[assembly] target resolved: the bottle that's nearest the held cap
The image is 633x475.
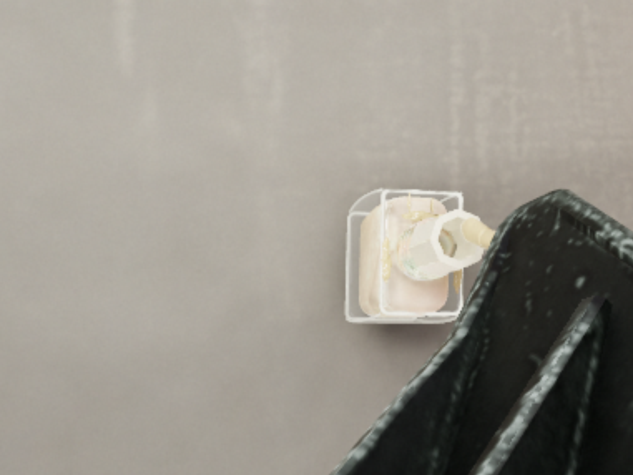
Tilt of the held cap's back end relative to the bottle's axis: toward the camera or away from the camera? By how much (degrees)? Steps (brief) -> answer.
Leading end at (464, 226)
10 mm back along its center line: (487, 238)
If it were straight, that would be at (481, 219)
The difference has a component of 0.3 px away from the camera
At about 5.36 px/mm, that's 0.3 / 5.36 = 0.1 mm
Its back end leans asin(0.1 / 10) = 1° that way, so its leading end points toward the camera
Final answer: away, 1°

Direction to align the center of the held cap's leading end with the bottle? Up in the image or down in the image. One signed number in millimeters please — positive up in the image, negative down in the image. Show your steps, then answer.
Leading end at (464, 226), bottle at (459, 238)
Gap along the axis ≈ 3.2 mm
Pushed straight in, it lands at (459, 228)
Its miss has a component of 9.5 px up in the image
Scale that way ≈ 5.38 px/mm
Offset = 9.5 / 5.38 = 1.8 mm
Final answer: -1.8

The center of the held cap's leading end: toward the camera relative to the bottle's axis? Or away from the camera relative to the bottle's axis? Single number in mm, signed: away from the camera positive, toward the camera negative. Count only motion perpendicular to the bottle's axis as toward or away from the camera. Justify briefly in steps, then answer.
Leading end at (464, 226), bottle at (459, 238)
Gap along the axis ≈ 3.2 mm
Pushed straight in, it lands at (459, 228)
Its miss has a component of 4.3 px away from the camera
Scale that way ≈ 5.09 px/mm
Offset = 4.3 / 5.09 = 0.8 mm
Final answer: +0.8

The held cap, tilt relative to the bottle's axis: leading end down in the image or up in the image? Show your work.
Leading end at (464, 226)
10 mm back along its center line: (487, 238)
If it were straight, that would be at (481, 219)
The difference has a component of 20.2 px down in the image
At about 5.71 px/mm, that's 20.2 / 5.71 = 3.5 mm
Its back end leans asin(3.5 / 10) = 20° that way, so its leading end points up in the image
Final answer: up

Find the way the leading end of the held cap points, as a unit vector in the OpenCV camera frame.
[-0.41, -0.12, 0.91]

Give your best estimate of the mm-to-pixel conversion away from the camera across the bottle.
5.1

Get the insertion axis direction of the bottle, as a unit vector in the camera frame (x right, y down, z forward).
[-0.29, 0.22, 0.93]
